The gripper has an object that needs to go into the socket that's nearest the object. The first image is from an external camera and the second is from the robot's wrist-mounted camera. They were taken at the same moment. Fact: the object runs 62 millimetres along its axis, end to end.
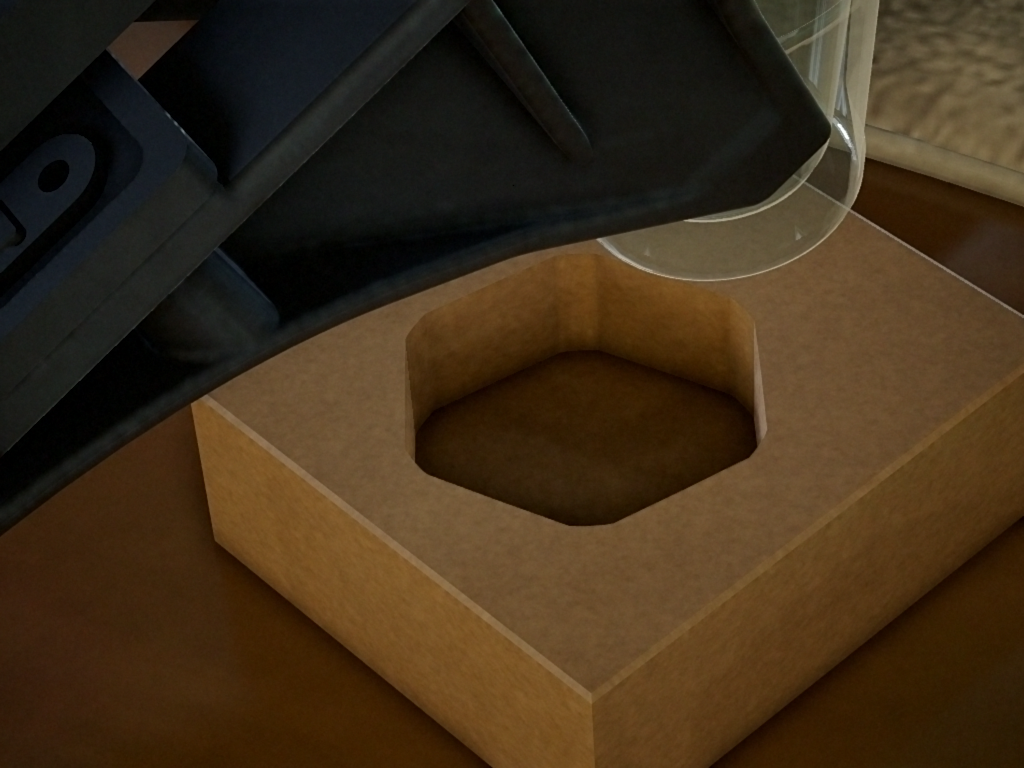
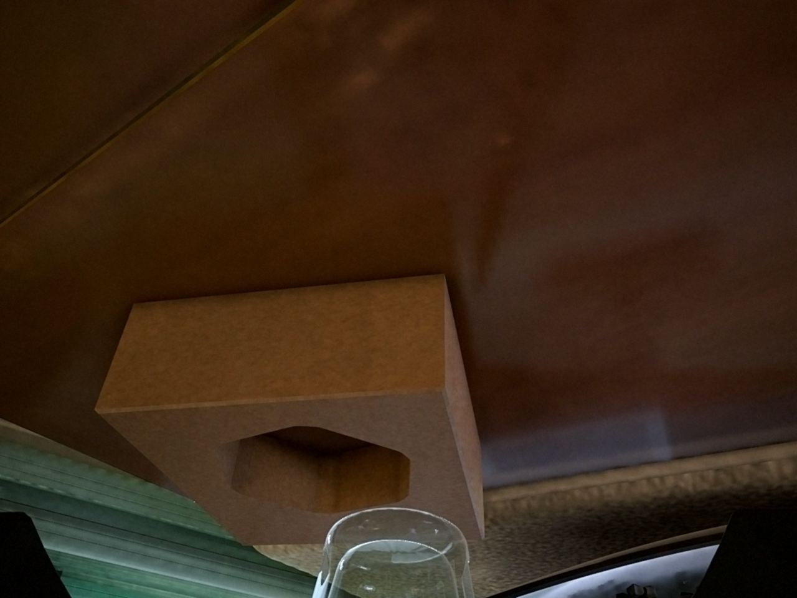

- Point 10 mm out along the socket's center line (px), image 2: (310,519)
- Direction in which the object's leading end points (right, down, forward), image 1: [0.14, 0.67, 0.73]
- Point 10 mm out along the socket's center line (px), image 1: (579,321)
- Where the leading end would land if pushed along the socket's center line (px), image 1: (718,197)
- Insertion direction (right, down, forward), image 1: [0.05, 0.72, 0.70]
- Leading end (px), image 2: (396,538)
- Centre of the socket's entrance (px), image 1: (582,383)

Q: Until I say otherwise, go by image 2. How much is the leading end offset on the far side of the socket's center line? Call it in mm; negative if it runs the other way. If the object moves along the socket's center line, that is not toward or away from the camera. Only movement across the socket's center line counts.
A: 31
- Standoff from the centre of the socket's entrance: 2 mm
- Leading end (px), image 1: (718,183)

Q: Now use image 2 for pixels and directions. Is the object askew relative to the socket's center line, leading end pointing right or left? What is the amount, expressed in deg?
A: 0.6° right

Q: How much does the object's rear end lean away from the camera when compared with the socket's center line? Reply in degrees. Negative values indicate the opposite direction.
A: -6.3

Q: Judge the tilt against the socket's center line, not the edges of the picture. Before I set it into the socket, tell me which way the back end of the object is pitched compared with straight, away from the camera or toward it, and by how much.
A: Toward the camera by 6.3°
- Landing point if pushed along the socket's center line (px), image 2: (397,529)
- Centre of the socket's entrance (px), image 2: (316,475)
